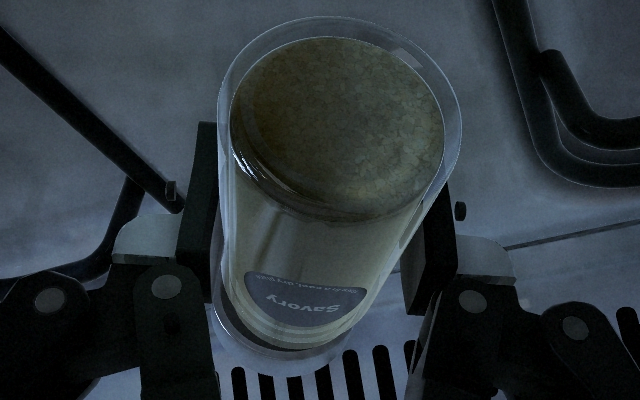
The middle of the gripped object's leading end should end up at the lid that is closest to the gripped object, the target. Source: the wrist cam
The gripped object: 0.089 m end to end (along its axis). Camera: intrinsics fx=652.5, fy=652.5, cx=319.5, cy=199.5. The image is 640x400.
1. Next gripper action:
Swing the gripped object's tail end 9° further from the camera, pivoting on its leading end. Move the gripped object 2 mm to the left. Then guide it straight in.
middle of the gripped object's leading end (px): (296, 283)
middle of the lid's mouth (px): (287, 288)
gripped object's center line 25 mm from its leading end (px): (305, 250)
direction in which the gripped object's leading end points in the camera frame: [-0.12, 0.46, 0.88]
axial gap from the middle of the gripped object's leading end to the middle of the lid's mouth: 3 mm
